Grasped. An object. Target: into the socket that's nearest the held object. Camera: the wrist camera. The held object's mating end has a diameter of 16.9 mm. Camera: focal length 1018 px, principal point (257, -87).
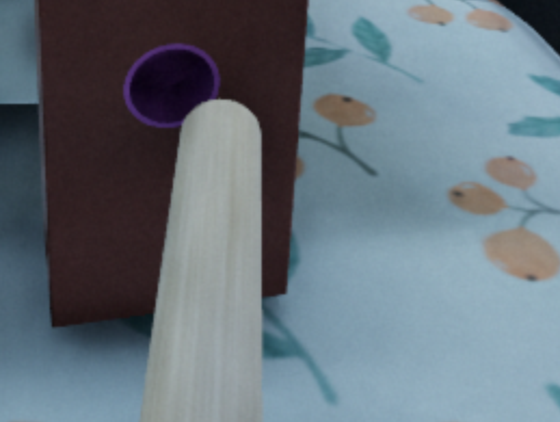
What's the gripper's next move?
Tilt the object's tail end 12 degrees to the right and 10 degrees further from the camera, pivoting on its leading end. Move the object 6.7 mm to the left and 6.1 mm nearer to the camera. Then slide it straight in.
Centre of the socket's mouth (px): (172, 86)
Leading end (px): (220, 133)
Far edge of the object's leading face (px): (230, 168)
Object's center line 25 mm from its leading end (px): (216, 200)
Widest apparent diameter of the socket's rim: 86 px
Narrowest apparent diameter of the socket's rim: 72 px
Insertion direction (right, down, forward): [-0.24, -0.38, 0.89]
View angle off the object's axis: 29 degrees
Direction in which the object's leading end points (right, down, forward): [0.00, -0.29, 0.96]
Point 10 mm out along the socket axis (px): (180, 112)
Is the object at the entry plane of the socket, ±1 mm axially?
No
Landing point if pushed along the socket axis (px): (208, 98)
